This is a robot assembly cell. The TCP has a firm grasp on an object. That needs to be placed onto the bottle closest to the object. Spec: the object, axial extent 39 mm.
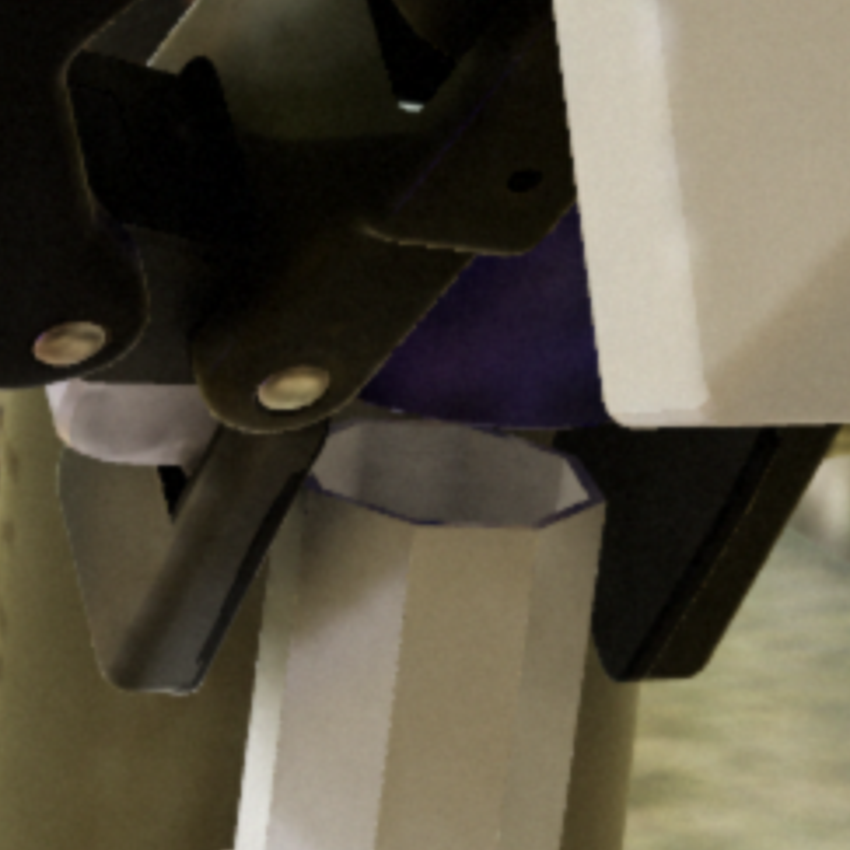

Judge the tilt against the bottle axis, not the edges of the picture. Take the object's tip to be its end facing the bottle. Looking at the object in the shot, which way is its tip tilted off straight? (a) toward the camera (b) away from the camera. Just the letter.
b
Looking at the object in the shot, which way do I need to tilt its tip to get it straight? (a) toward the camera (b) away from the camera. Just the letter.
a
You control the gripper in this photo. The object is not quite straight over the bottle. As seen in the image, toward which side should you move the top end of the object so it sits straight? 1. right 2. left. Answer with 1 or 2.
2
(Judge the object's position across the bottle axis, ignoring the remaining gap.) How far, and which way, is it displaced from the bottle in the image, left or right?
0.8 mm left
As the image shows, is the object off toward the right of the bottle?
No
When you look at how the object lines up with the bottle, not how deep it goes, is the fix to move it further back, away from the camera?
No
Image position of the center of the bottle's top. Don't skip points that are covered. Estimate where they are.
[444, 472]
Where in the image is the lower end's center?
[451, 330]
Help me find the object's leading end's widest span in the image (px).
486 px
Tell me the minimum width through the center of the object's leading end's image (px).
183 px
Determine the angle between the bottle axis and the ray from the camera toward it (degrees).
70°
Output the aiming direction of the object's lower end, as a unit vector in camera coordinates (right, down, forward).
[-0.15, 0.89, 0.43]
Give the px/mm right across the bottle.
13.8
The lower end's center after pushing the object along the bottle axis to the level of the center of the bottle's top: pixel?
[435, 462]
